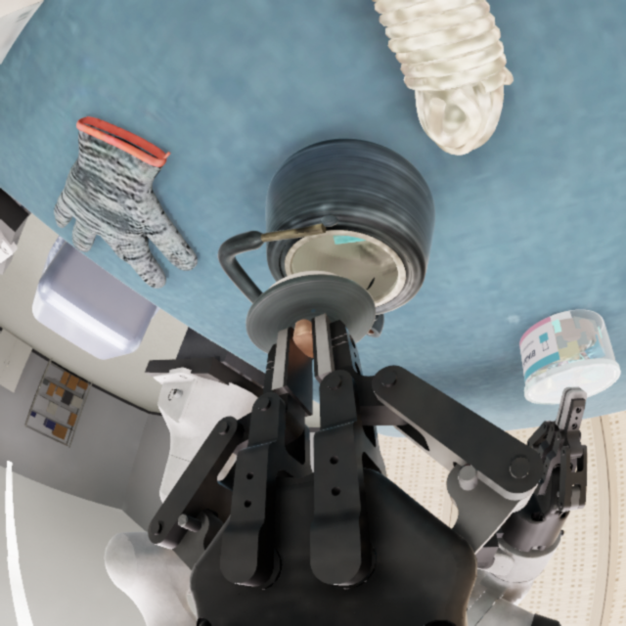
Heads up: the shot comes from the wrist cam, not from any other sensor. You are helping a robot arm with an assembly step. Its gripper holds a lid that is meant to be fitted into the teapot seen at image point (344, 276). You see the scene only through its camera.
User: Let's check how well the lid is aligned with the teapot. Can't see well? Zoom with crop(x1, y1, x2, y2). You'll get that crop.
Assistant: crop(150, 130, 450, 430)
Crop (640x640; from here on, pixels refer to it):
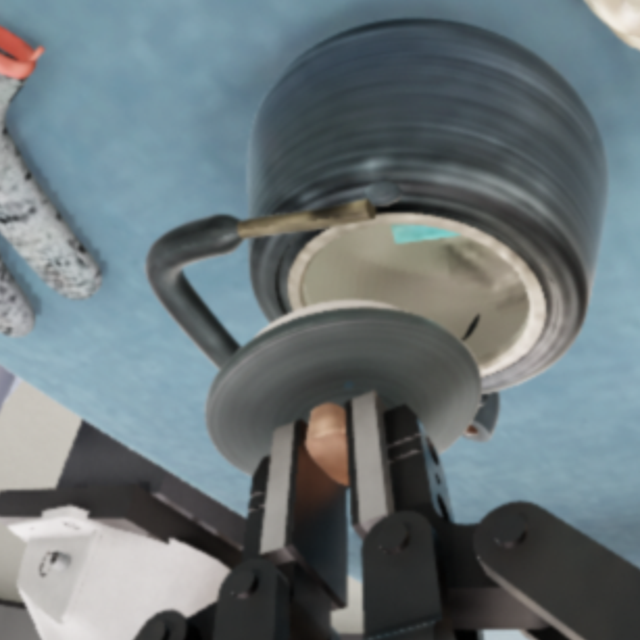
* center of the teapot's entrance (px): x=414, y=311
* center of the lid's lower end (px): x=339, y=375
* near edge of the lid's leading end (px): x=344, y=298
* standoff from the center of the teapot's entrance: 13.8 mm
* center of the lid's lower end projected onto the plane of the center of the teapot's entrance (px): x=349, y=328
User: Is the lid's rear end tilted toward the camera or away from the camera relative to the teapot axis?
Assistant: toward
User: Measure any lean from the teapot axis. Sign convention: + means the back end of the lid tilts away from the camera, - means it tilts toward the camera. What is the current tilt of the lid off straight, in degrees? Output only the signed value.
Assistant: -9
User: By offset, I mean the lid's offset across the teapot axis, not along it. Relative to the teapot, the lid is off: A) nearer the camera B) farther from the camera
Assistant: B
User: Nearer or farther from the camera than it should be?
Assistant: farther
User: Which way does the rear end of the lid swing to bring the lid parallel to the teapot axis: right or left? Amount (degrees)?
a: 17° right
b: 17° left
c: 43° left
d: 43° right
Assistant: b
